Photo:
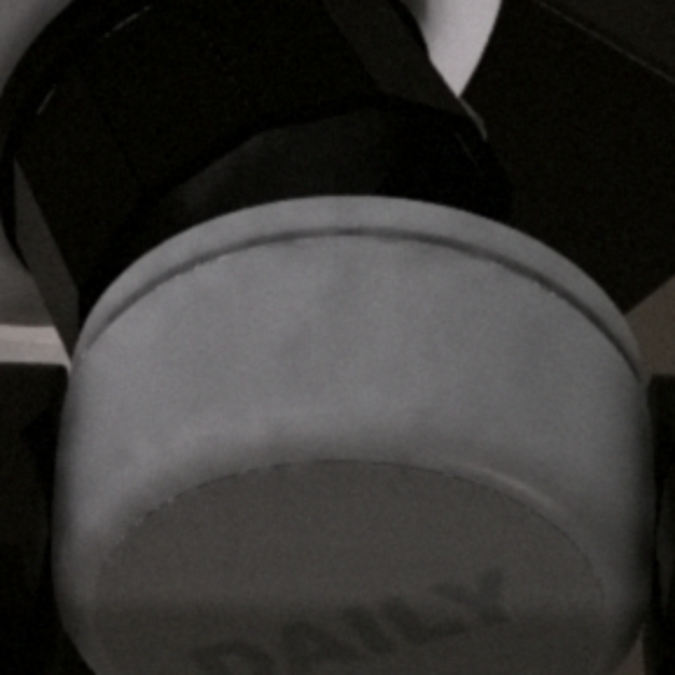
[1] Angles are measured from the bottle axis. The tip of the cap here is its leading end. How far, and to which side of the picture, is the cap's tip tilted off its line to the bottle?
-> 24° to the right
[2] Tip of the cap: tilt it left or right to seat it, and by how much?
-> Left by 24°
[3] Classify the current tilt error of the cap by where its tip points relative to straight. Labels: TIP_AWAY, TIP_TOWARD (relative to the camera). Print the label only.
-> TIP_AWAY
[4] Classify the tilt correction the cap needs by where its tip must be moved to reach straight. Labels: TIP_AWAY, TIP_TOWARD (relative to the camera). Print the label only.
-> TIP_TOWARD
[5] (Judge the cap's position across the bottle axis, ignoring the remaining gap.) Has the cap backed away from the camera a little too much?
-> Yes
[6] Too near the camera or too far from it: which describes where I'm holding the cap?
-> Too far from it.
